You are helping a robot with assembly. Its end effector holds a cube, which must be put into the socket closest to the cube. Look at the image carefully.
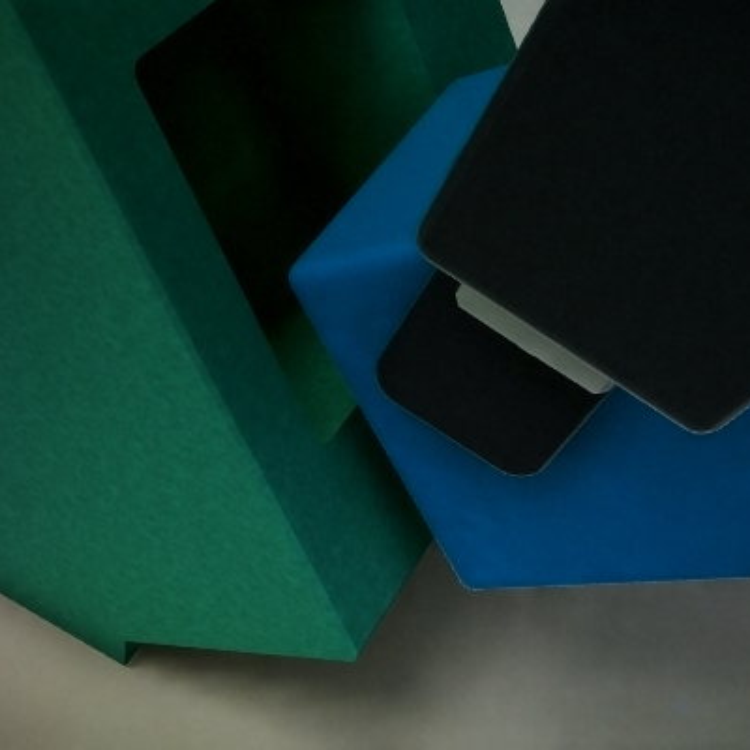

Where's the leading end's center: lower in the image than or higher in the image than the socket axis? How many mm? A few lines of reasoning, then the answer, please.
Leading end at [455, 328], socket at [340, 163]
Gap along the axis ≈ 5.2 mm
Pushed straight in, it lands at [423, 330]
Its miss has a component of 174.5 px toward the bottom of the picture
Scale that way ≈ 7.72 px/mm
Offset = 174.5 / 7.72 = 22.6 mm
Answer: Lower, 22.6 mm
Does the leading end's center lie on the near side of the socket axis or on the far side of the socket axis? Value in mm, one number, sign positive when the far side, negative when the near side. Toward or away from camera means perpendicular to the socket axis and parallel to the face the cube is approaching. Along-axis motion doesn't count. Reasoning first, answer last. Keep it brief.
Leading end at [455, 328], socket at [340, 163]
Gap along the axis ≈ 5.2 mm
Pushed straight in, it lands at [423, 330]
Its miss has a component of 64.2 px to the far side
Scale that way ≈ 4.46 px/mm
Offset = 64.2 / 4.46 = 14.4 mm
Answer: 14.4
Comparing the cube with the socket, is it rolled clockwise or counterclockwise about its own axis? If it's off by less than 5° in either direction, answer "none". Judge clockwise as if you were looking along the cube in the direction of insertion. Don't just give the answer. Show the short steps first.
Across its leading end, its midline runs from [372, 167] to [529, 471]
Matched to the socket, that would run from [373, 166] to [529, 472]
So it's rolled about 1° counterclockwise
Answer: none
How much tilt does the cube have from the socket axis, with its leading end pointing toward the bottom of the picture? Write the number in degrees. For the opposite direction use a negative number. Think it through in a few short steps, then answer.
Leading end at [455, 328]
10 mm back along its center line: [519, 317]
If it were straight, that would be at [520, 324]
The difference has a component of 6.6 px toward the top of the picture
At about 7.72 px/mm, that's 6.6 / 7.72 = 0.9 mm
Its back end leans asin(0.9 / 10) = 5° that way, so its leading end points toward the bottom of the picture
Answer: 5
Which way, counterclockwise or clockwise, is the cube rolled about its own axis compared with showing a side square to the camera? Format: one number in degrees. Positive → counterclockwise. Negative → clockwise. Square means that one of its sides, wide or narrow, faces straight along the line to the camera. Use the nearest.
30
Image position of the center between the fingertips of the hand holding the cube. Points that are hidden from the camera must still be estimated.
[524, 286]
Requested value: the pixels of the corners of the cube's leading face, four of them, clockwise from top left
[450, 78], [586, 366], [461, 595], [277, 275]
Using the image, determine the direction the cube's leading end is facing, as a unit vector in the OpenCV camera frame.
[-0.83, 0.12, 0.55]
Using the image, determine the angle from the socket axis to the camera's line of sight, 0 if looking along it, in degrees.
53°
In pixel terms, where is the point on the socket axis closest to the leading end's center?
[374, 158]
